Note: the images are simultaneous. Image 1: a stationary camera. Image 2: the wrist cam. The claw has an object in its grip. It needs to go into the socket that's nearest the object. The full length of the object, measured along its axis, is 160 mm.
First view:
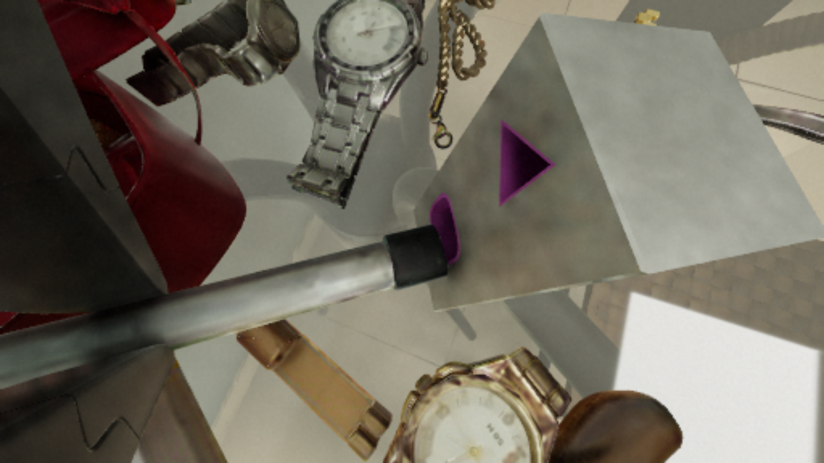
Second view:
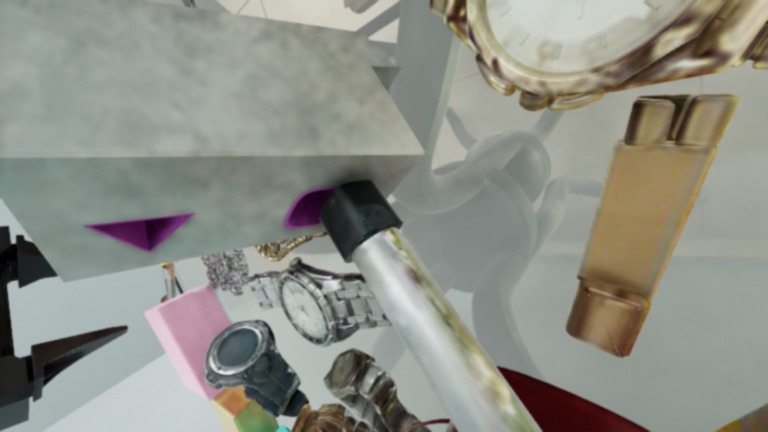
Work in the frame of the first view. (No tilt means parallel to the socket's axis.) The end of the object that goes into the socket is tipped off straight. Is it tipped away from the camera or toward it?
toward
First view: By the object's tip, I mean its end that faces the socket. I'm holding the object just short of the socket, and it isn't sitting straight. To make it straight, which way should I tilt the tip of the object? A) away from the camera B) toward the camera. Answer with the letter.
A
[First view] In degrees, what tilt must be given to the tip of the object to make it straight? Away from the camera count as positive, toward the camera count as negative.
+3°
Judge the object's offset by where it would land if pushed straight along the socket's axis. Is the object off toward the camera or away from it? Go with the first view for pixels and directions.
away
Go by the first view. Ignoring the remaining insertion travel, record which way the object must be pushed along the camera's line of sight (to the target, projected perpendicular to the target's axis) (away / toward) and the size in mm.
Toward, 3.9 mm
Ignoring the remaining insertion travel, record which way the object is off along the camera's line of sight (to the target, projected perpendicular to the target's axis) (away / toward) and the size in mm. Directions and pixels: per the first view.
Away, 3.9 mm
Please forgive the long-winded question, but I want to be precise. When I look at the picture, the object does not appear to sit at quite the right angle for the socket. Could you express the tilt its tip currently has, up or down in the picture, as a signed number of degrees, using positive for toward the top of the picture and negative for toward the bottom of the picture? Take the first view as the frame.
+7°
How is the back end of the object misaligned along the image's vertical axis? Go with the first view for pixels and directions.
Tilted down
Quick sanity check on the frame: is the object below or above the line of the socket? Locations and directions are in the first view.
Below
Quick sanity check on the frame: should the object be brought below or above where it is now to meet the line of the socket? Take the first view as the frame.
Above
